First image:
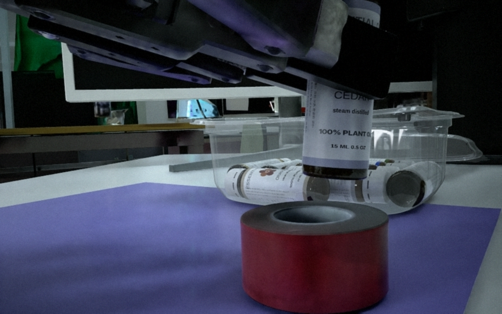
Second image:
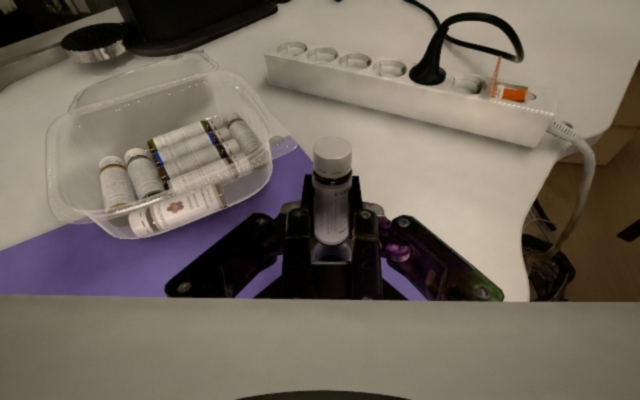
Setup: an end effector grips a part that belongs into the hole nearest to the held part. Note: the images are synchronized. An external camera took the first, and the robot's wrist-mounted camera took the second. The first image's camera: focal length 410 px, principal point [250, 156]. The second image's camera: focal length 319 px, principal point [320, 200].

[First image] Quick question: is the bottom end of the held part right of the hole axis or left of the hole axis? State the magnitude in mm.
right, 8.0 mm

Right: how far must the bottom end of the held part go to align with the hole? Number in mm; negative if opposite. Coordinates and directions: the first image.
-8.0

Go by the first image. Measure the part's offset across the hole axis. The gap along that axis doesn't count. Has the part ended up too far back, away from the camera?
Yes

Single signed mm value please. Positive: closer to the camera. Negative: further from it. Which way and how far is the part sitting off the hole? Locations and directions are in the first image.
-5.1

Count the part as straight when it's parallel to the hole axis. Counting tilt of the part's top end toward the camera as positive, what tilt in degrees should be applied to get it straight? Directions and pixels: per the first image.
2°

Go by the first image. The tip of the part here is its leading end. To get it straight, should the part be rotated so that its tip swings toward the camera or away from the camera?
Away from the camera
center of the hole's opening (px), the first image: [312, 214]
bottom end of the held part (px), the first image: [333, 176]
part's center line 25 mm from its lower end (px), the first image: [338, 107]
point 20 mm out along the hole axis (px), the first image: [310, 158]
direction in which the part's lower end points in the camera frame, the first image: [-0.06, 1.00, 0.05]
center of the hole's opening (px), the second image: [331, 255]
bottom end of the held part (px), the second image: [331, 234]
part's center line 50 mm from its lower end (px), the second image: [332, 183]
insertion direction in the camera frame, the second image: [0.04, 0.62, 0.78]
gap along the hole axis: 12.6 mm
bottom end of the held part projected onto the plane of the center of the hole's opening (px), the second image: [331, 244]
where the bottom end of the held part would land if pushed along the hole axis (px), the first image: [334, 211]

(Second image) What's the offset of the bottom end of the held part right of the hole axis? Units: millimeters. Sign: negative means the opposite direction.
0.2

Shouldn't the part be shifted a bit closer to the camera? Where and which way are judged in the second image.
Yes

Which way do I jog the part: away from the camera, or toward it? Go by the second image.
toward
